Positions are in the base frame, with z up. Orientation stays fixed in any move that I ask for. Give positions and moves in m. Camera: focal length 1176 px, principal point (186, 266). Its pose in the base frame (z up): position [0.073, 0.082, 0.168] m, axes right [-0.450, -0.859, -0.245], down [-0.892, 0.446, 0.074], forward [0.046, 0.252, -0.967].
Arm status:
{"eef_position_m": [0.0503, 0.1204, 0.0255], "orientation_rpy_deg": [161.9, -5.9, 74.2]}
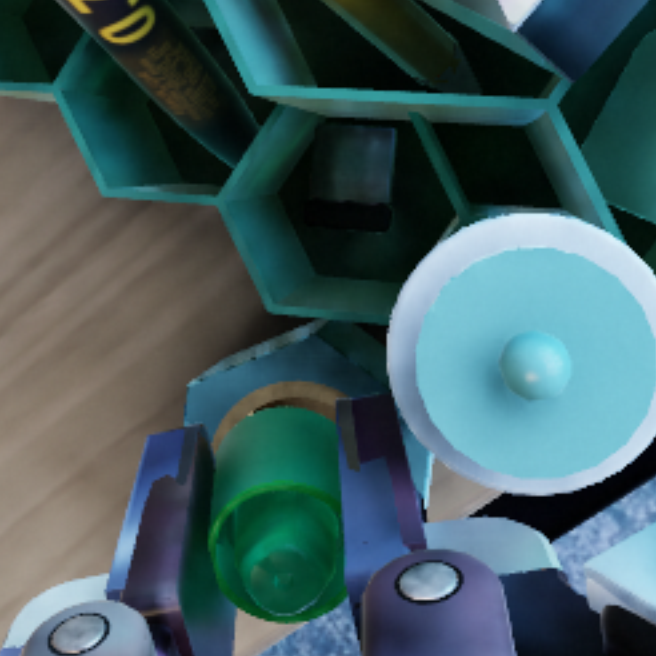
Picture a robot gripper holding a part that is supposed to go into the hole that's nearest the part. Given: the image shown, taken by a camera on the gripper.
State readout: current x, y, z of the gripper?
[0.0503, 0.1204, 0.0255]
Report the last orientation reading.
[161.9, -5.9, 74.2]
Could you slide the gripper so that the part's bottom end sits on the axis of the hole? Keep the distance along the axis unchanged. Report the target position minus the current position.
[-0.0022, 0.0013, 0.0000]
